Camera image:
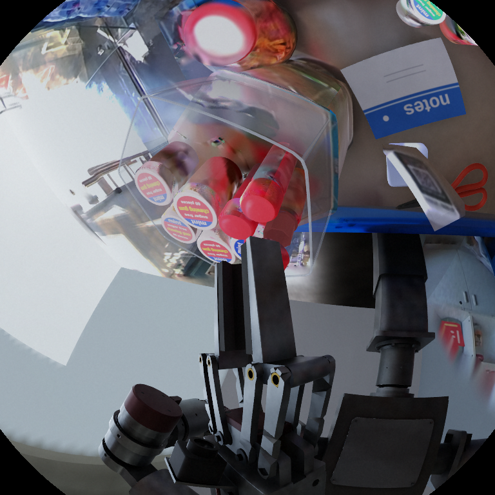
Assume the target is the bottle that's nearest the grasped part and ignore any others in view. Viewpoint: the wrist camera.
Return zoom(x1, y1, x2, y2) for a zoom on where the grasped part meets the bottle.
zoom(220, 220, 320, 320)
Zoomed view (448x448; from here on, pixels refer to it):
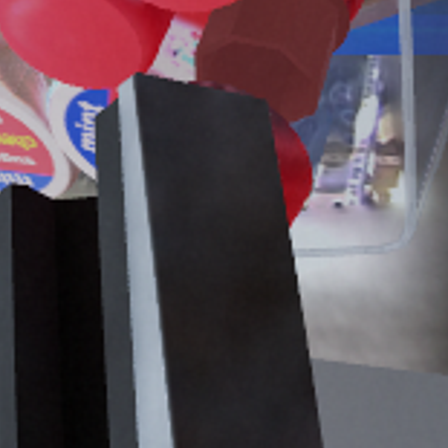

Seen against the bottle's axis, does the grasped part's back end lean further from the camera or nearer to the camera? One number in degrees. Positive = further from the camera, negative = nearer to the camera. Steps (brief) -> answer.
Leading end at [230, 152]
10 mm back along its center line: [202, 193]
If it were straight, that would be at [212, 202]
The difference has a component of 3.8 px nearer to the camera
At about 3.41 px/mm, that's 3.8 / 3.41 = 1.1 mm
Its back end leans asin(1.1 / 10) = 6° that way, so its leading end points further from the camera
So: -6

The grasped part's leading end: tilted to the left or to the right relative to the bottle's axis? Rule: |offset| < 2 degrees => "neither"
right

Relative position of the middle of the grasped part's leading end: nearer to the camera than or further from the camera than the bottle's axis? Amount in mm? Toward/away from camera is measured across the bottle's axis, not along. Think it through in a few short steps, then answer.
Leading end at [230, 152], bottle at [255, 83]
Gap along the axis ≈ 17.1 mm
Pushed straight on, it lands at [257, 75]
Its miss has a component of 8.4 px nearer to the camera
Scale that way ≈ 3.69 px/mm
Offset = 8.4 / 3.69 = 2.3 mm
So: 2.3 mm nearer

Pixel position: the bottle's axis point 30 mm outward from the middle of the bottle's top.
[205, 225]

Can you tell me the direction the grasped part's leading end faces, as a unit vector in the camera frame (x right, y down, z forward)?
[0.50, -0.61, 0.61]

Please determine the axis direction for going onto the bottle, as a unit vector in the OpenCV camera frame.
[0.34, -0.76, 0.56]

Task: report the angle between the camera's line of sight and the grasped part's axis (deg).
50
